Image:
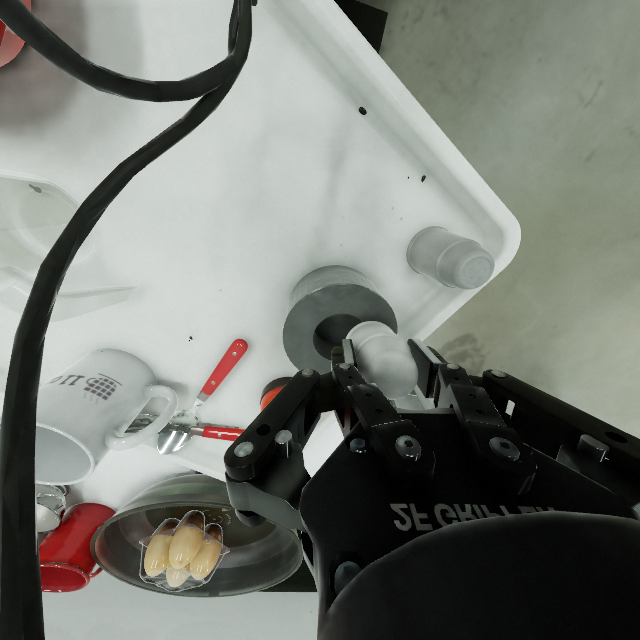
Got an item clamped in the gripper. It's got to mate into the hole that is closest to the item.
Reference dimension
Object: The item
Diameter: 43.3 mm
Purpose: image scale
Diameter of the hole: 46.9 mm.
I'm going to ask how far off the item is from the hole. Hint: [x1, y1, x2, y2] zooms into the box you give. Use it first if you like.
[270, 280, 450, 460]
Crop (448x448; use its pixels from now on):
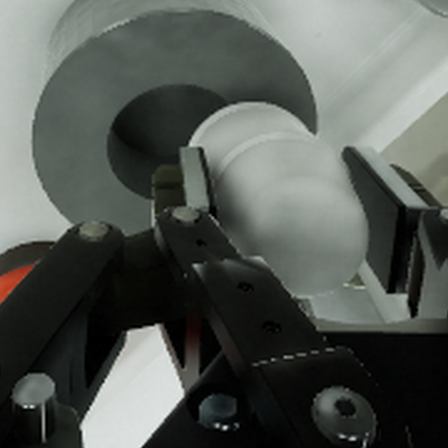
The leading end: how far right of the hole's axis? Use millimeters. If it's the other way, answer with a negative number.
+21.4
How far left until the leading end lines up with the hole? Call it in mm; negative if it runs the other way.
+21.4
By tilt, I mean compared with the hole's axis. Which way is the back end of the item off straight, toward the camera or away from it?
Toward the camera, by 20.6°.
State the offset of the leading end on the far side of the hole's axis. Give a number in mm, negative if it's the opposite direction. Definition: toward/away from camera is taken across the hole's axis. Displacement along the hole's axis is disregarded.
+8.8
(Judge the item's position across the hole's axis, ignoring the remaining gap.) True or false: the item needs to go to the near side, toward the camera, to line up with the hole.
True
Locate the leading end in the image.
(250, 167)
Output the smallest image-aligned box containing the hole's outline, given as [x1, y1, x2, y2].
[106, 84, 243, 202]
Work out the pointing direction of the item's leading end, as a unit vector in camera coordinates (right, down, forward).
[0.03, -0.11, 0.99]
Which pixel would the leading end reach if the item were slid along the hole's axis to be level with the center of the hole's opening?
(242, 148)
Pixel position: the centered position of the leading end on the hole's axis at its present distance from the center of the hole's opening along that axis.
(180, 165)
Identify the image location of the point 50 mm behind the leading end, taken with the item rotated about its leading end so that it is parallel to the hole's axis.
(296, 277)
